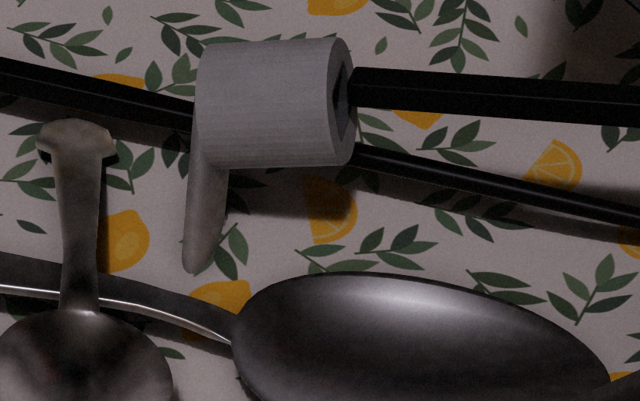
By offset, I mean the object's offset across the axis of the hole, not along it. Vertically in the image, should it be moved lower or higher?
Lower
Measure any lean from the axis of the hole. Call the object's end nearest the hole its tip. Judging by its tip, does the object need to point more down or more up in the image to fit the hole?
down
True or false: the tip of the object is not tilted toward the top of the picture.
False
